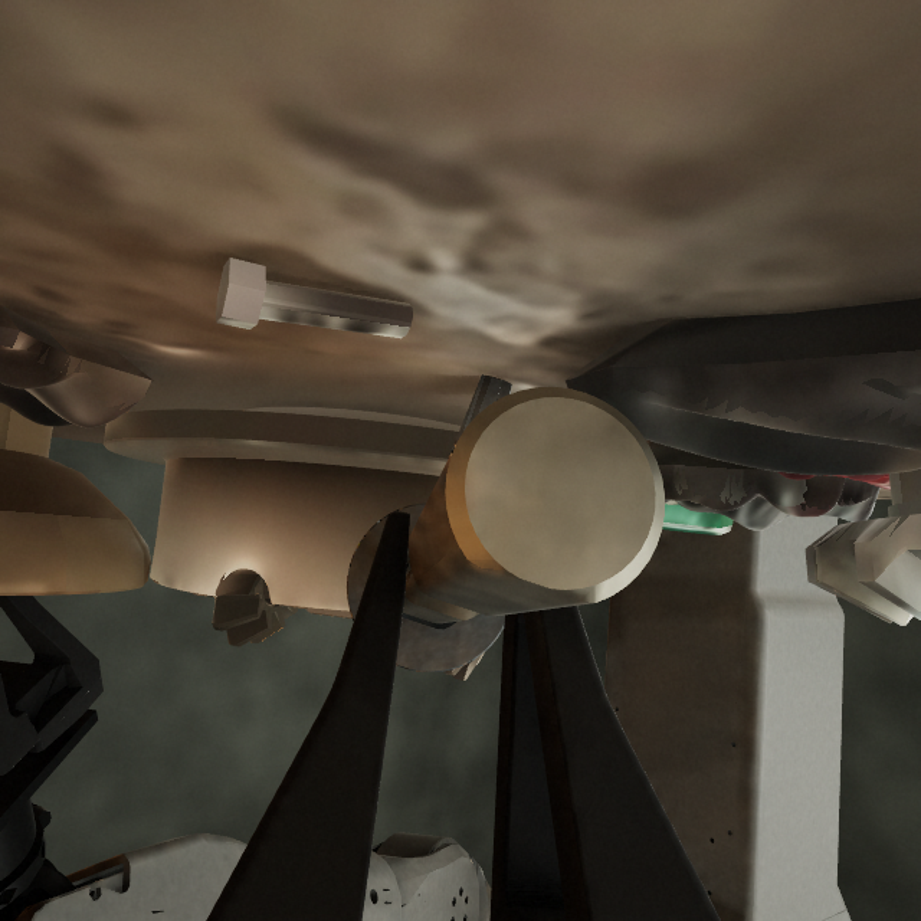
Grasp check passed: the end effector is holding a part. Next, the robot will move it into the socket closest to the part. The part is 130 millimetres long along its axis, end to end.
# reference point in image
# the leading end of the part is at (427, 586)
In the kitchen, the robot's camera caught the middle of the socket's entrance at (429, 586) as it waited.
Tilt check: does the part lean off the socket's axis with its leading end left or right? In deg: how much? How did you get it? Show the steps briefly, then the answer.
Leading end at (427, 586)
50 mm back along its center line: (450, 569)
If it were straight, that would be at (407, 601)
The difference has a component of 43.2 px right
At about 5.21 px/mm, that's 43.2 / 5.21 = 8.3 mm
Its back end leans asin(8.3 / 50) = 10° that way, so its leading end points left
Final answer: 10° left
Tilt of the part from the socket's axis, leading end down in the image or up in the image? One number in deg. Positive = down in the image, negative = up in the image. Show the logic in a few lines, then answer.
Leading end at (427, 586)
50 mm back along its center line: (450, 569)
If it were straight, that would be at (407, 601)
The difference has a component of 31.3 px up in the image
At about 5.29 px/mm, that's 31.3 / 5.29 = 5.9 mm
Its back end leans asin(5.9 / 50) = 7° that way, so its leading end points down in the image
Final answer: 7
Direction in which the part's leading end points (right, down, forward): [-0.13, 0.23, 0.96]
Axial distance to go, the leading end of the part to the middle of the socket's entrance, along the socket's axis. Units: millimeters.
Can't tell exactly when looking along the axis: roughly 0 to 15 mm. A side view would help.
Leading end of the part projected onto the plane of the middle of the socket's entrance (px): (428, 585)
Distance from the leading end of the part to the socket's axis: 0.5 mm
